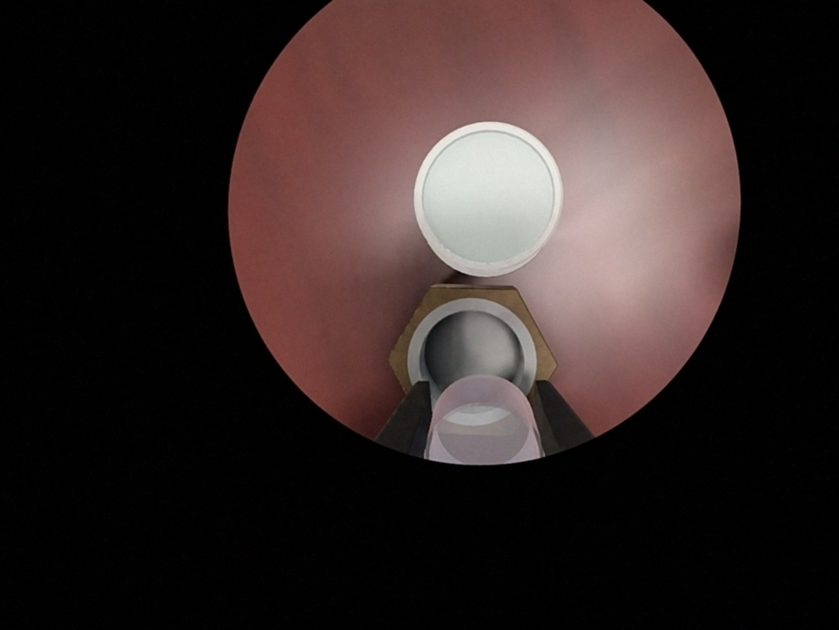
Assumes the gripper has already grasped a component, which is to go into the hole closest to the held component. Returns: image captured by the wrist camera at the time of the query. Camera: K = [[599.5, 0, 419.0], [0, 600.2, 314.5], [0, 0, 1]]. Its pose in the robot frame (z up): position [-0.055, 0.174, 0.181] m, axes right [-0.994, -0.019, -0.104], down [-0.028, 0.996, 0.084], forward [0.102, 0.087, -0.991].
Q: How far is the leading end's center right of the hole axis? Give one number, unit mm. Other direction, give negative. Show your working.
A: Leading end at (482, 423), hole at (471, 362)
Gap along the axis ≈ 9.4 mm
Pushed straight in, it lands at (482, 414)
Its miss has a component of 11.7 px right
Scale that way ≈ 3.82 px/mm
Offset = 11.7 / 3.82 = 3.1 mm
Final answer: 3.1

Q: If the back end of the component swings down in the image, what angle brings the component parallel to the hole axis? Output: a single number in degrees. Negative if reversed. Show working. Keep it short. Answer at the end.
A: Leading end at (482, 423)
20 mm back along its center line: (483, 453)
If it were straight, that would be at (482, 447)
The difference has a component of 5.3 px down in the image
At about 4.55 px/mm, that's 5.3 / 4.55 = 1.2 mm
Its back end leans asin(1.2 / 20) = 3° that way, so its leading end points up in the image
Final answer: -3

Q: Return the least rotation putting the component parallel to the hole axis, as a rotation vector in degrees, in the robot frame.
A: [3, 1, 0]

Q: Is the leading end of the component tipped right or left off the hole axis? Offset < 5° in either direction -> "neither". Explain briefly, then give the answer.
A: Leading end at (482, 423)
20 mm back along its center line: (483, 453)
If it were straight, that would be at (482, 447)
The difference has a component of 1.1 px right
At about 4.68 px/mm, that's 1.1 / 4.68 = 0.2 mm
Its back end leans asin(0.2 / 20) = 1° that way, so its leading end points left
Final answer: neither

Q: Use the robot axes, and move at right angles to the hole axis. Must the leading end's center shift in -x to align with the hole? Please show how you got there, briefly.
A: Move right ≈ -3.1 mm, along [-1.00, -0.02, 0.00]
Move down in the image ≈ -13.7 mm, along [-0.02, 1.00, 0.00]
x: -3.1 × -1.0 + -13.7 × -0.02 = 3.4 mm
Final answer: No

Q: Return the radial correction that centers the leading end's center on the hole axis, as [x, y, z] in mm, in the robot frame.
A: [3.3, -13.6, 0.0]

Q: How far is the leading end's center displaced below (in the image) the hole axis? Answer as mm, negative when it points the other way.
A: 13.7

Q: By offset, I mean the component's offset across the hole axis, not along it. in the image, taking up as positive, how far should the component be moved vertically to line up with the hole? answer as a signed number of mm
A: +13.7 mm

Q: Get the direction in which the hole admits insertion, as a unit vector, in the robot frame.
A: [0.00, 0.00, -1.00]
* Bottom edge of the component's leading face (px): (482, 471)
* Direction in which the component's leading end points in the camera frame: [0.09, -0.14, 0.99]
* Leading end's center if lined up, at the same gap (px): (470, 368)
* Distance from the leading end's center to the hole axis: 14.0 mm
